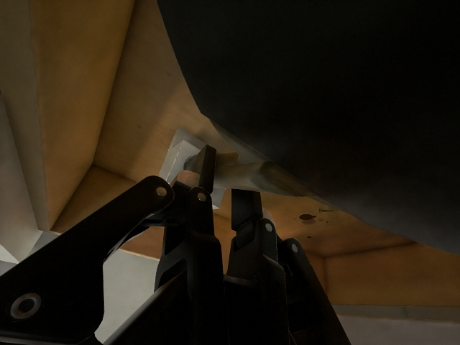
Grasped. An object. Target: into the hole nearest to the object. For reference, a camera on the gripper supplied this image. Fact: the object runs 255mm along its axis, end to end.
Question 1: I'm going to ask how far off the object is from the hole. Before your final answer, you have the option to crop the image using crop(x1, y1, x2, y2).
crop(150, 50, 380, 280)
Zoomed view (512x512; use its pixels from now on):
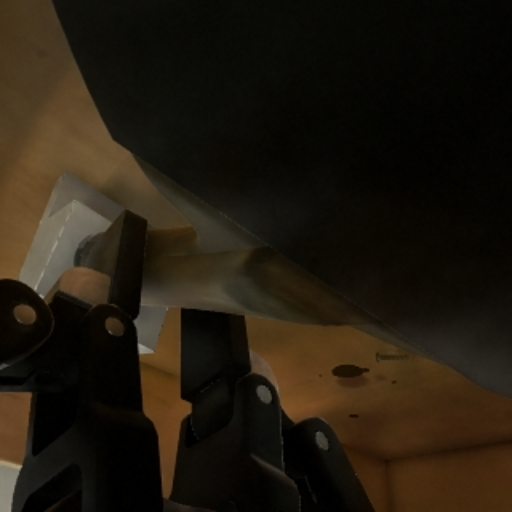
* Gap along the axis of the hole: 4.5 mm
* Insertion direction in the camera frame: [-0.60, 0.19, 0.78]
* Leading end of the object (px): (122, 268)
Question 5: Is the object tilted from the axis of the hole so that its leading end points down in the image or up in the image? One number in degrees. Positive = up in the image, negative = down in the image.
8
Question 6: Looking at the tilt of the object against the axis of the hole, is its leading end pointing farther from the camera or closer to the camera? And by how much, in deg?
11 degrees farther
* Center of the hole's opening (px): (115, 271)
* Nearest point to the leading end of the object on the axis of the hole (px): (121, 268)
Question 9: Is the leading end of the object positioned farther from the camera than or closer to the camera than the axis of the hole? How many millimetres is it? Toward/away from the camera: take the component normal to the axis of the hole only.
0.1 mm farther
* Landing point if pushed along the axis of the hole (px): (115, 271)
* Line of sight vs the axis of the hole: 32 degrees
